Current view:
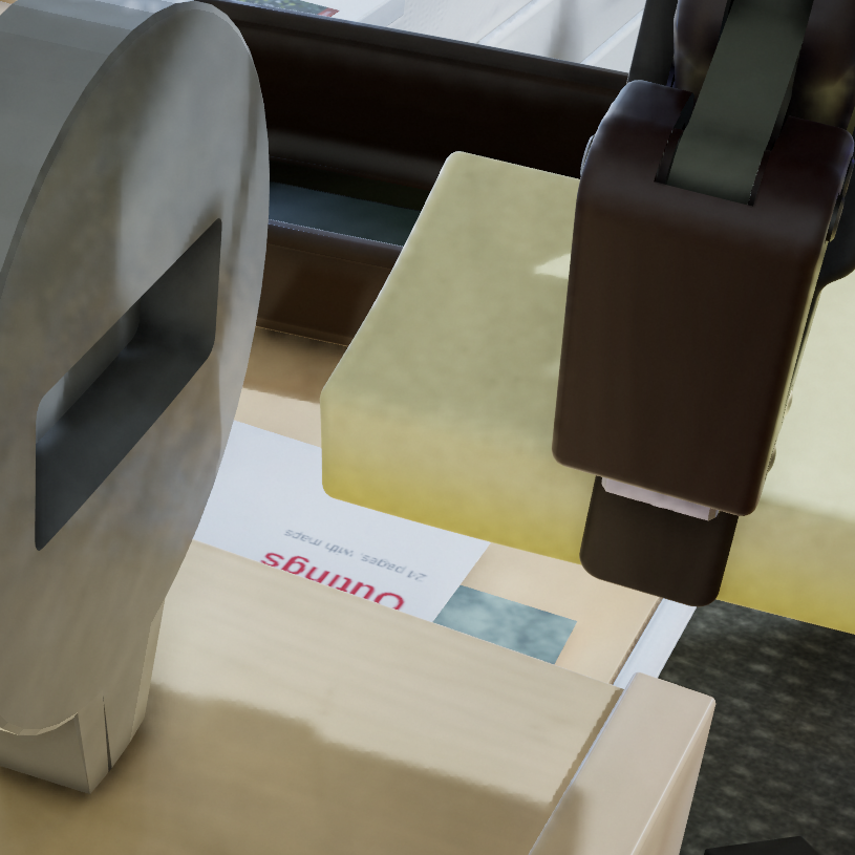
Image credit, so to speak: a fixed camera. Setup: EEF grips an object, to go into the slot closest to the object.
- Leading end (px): (384, 315)
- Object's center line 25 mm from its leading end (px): (529, 348)
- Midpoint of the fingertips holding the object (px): (692, 464)
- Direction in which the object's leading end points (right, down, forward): [-0.94, -0.24, 0.26]
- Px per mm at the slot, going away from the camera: 2.1
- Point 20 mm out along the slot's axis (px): (248, 406)
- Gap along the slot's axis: 33.8 mm
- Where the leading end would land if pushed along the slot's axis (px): (196, 268)
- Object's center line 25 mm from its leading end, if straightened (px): (529, 350)
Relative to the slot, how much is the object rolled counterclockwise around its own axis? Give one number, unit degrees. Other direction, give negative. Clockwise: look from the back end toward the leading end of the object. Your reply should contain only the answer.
13.0
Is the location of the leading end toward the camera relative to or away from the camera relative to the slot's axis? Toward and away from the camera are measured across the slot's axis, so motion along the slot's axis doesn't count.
Away
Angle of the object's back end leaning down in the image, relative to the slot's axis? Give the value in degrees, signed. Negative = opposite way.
-0.8
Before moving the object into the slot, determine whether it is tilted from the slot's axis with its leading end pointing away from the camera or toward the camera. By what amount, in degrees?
Away, 0.6°
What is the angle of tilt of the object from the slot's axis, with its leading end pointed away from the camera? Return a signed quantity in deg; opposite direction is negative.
0.6
